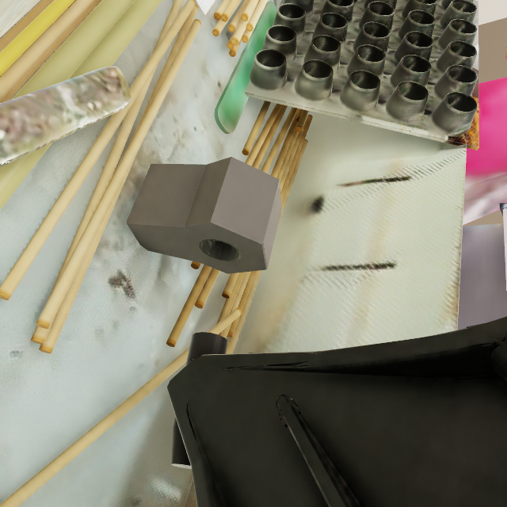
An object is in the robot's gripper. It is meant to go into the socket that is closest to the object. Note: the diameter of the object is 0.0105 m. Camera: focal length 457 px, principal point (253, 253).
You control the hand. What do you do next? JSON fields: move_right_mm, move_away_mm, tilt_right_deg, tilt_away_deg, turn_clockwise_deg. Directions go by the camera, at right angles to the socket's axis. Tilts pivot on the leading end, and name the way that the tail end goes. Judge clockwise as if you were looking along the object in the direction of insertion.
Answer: {"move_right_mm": -4.5, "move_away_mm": 1.0, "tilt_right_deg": -5, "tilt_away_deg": 5, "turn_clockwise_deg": 0}
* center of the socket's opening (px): (220, 250)
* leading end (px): (209, 339)
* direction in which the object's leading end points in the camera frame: [0.12, -0.84, 0.52]
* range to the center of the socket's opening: 14.4 cm
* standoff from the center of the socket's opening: 28.4 mm
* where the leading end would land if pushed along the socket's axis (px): (234, 253)
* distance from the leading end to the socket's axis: 4.6 mm
